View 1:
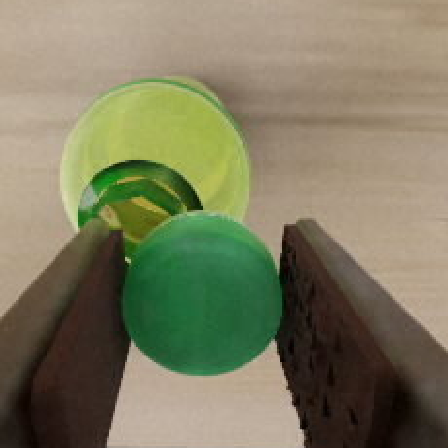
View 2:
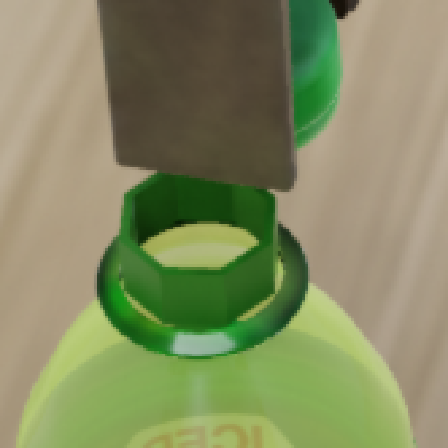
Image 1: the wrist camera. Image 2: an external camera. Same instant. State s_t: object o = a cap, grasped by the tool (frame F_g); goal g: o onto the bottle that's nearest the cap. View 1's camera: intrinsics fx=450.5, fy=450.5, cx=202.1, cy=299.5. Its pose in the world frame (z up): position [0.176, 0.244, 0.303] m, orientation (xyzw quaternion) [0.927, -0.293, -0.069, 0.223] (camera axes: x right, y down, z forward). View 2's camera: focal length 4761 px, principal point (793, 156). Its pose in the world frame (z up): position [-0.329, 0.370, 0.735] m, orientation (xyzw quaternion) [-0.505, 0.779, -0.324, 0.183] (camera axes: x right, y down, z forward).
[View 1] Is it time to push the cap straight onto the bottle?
No. Move the cap 15.7 mm to the left. Then guide it straight on.
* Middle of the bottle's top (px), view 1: (134, 242)
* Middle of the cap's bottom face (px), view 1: (201, 279)
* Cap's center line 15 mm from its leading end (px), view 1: (202, 312)
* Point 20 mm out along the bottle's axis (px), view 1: (120, 279)
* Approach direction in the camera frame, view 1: [0.00, -0.45, 0.89]
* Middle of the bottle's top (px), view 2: (198, 217)
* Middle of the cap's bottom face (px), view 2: (244, 94)
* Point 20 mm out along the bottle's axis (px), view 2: (191, 125)
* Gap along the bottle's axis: 12.1 mm
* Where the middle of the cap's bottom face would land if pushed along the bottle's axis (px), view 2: (247, 149)
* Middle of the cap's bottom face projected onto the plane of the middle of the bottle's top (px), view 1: (201, 257)
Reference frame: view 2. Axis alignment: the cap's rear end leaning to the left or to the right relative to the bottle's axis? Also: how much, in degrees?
Left, 1°
